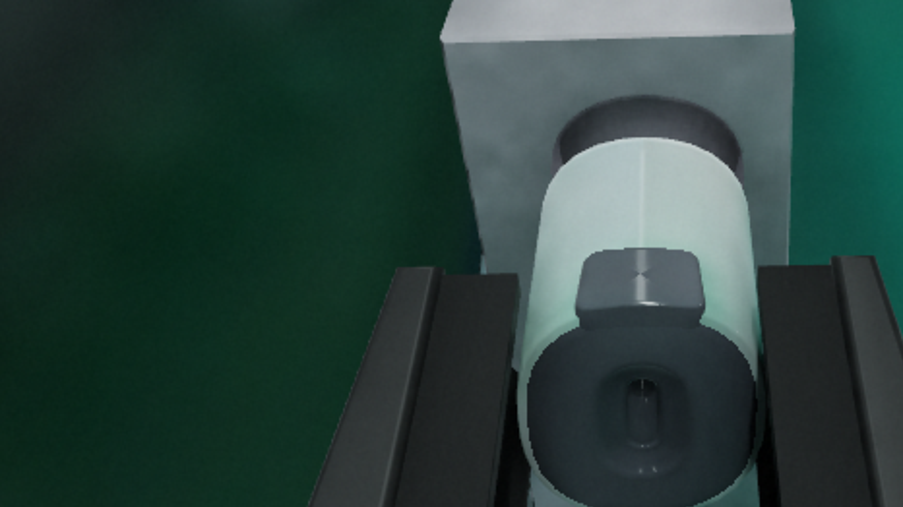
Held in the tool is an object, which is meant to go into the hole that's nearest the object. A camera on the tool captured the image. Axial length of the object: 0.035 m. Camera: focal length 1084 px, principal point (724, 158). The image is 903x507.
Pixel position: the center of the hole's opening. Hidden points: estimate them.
(648, 182)

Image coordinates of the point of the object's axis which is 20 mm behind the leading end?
(644, 330)

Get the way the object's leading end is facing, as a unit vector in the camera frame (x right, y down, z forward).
[-0.05, -0.48, 0.88]

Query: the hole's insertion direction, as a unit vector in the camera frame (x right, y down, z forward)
[-0.03, -0.60, 0.80]

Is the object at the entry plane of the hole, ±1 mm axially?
no

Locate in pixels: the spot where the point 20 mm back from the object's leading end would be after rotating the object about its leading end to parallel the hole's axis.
(640, 349)

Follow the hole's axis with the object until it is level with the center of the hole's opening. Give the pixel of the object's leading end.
(649, 160)

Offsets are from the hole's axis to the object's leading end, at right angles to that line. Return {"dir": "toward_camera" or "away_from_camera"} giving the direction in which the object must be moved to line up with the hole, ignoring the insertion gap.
{"dir": "away_from_camera"}

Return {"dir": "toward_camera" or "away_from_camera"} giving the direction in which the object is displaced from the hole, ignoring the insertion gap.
{"dir": "toward_camera"}

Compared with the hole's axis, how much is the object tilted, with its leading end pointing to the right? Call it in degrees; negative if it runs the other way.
-1

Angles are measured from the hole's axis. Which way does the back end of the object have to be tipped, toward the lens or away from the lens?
Away from the lens
